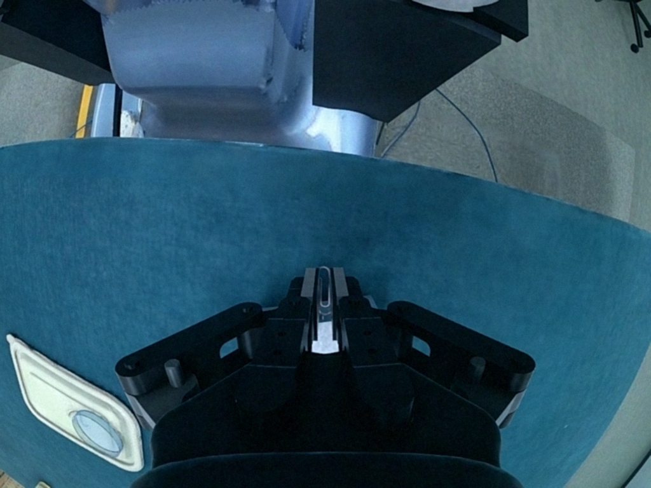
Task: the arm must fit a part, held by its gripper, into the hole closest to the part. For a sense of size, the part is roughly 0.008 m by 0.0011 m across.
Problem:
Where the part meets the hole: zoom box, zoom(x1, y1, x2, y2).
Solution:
zoom(270, 270, 370, 370)
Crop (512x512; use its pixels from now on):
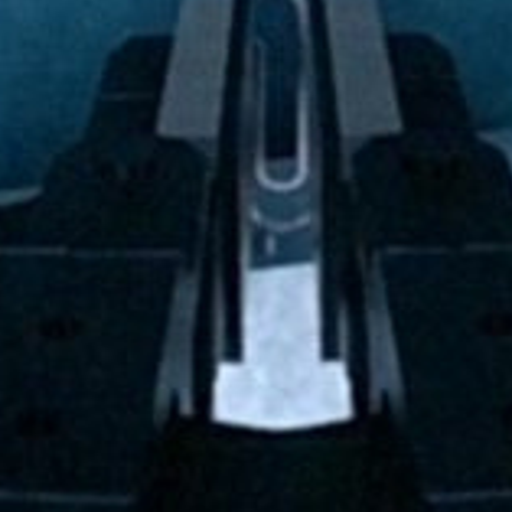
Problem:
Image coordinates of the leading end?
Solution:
[281, 230]
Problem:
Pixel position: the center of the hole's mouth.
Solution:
[214, 250]
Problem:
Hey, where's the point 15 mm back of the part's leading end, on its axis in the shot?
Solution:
[279, 100]
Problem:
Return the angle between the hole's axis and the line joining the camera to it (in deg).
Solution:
65
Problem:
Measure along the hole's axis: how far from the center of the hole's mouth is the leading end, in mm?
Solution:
2.3 mm
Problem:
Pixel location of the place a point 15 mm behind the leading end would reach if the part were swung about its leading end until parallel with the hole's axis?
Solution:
[265, 102]
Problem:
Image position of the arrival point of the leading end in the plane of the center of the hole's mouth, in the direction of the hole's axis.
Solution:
[284, 249]
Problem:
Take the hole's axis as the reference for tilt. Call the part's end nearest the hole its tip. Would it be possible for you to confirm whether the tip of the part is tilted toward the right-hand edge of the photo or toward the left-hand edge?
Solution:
It is tilted toward the left-hand edge.
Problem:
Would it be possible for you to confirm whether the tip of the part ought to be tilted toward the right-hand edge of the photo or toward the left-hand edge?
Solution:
It ought to be tilted toward the right-hand edge.
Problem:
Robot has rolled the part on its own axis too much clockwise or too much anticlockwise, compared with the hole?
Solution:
clockwise
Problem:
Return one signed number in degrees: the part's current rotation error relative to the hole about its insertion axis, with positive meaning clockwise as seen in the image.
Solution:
10
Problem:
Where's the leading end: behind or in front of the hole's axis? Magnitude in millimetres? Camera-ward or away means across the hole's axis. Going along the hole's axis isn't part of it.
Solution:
2.2 mm in front
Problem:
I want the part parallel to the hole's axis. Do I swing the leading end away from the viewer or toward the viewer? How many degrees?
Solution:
1° away
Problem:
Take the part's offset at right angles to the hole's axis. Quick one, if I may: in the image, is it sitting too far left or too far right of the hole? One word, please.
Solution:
right
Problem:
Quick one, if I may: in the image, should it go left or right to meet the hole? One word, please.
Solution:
left
